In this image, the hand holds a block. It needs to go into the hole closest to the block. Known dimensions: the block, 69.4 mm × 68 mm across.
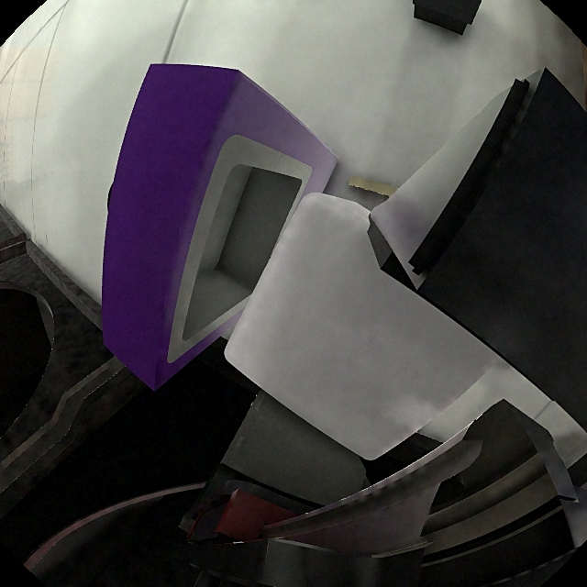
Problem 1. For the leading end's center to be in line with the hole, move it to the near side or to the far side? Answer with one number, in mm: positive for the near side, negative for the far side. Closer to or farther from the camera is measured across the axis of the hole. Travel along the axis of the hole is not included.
-0.3
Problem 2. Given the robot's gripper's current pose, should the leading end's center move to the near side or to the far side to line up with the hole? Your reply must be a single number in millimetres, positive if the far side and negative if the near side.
+0.3
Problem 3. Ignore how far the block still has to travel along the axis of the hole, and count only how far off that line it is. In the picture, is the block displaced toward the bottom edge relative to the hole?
No
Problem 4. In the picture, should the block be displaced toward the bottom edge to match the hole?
Yes
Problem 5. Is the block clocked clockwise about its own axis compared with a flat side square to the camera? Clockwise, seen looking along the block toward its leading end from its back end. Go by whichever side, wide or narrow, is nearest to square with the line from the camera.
no
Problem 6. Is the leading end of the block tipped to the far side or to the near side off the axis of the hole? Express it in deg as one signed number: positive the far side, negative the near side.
+2
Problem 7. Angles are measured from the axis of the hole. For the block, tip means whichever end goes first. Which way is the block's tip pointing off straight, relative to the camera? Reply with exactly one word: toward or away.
away
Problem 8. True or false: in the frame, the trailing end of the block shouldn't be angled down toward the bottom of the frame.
True
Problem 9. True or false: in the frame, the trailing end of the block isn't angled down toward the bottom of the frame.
False
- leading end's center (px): (292, 266)
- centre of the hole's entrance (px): (248, 249)
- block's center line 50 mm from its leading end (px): (390, 336)
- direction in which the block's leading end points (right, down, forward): [-0.80, -0.58, 0.16]
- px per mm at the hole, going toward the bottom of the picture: 2.3
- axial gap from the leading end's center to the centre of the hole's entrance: 21.3 mm
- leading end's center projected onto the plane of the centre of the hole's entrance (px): (251, 243)
